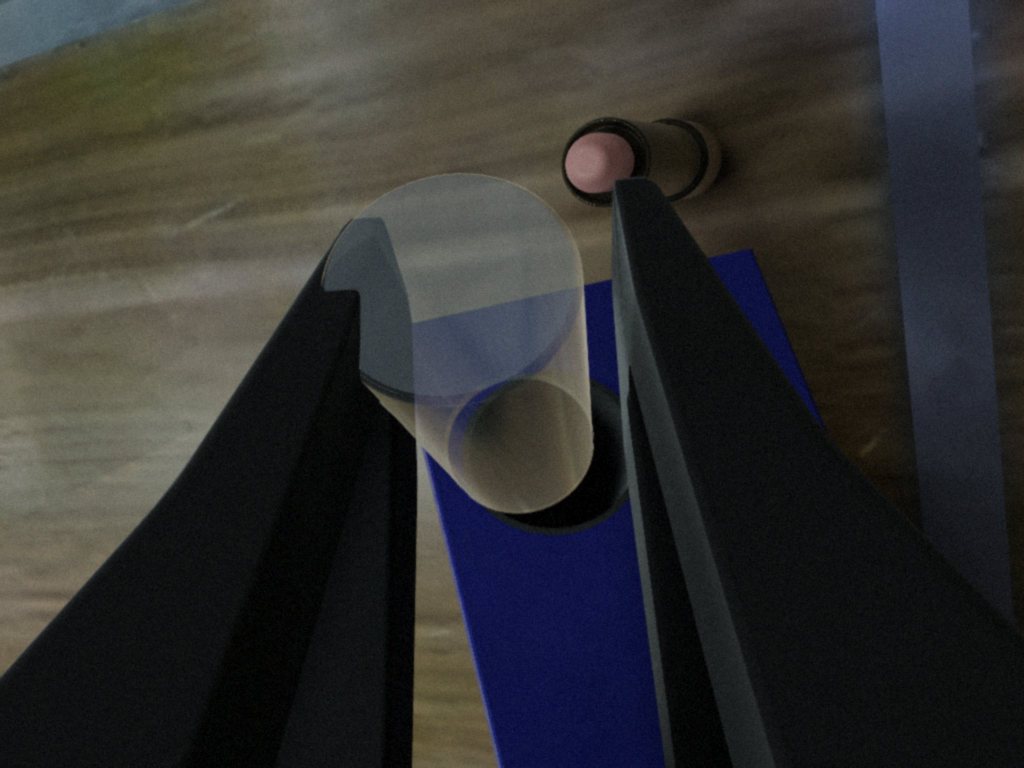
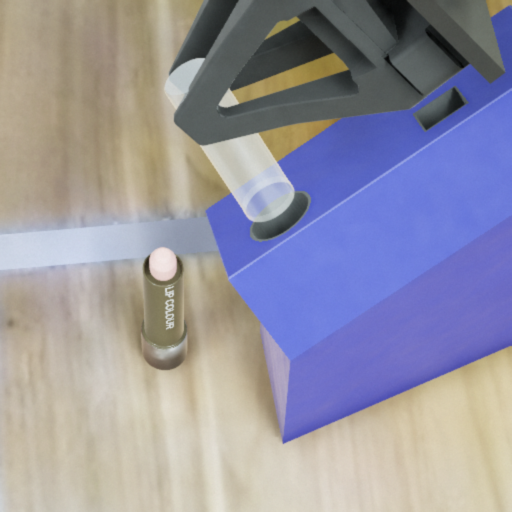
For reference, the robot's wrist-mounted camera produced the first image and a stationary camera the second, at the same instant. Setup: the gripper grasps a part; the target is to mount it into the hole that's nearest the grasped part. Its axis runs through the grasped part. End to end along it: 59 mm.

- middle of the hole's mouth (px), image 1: [553, 450]
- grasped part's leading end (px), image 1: [520, 444]
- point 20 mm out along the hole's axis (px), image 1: [565, 405]
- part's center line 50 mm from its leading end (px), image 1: [474, 320]
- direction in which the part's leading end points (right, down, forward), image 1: [0.09, 0.27, 0.96]
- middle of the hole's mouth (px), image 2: [280, 215]
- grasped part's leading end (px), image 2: [270, 201]
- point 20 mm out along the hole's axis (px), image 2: [249, 173]
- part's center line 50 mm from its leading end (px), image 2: [200, 96]
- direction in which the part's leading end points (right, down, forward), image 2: [0.46, 0.69, 0.56]
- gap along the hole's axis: 9 mm
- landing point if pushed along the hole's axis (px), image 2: [284, 221]
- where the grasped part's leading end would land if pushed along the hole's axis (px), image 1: [517, 463]
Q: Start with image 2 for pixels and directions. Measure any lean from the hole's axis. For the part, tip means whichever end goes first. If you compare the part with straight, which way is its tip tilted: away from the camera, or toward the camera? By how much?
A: Away from the camera, 8 degrees
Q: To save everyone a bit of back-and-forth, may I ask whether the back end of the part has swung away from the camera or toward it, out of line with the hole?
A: Toward
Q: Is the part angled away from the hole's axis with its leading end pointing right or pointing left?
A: left
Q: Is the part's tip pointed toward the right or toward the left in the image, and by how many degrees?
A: Toward the left, 3°
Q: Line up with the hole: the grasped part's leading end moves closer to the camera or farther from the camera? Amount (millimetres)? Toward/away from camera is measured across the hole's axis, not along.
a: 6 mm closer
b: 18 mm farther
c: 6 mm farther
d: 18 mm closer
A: c
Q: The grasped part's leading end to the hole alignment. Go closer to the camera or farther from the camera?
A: farther
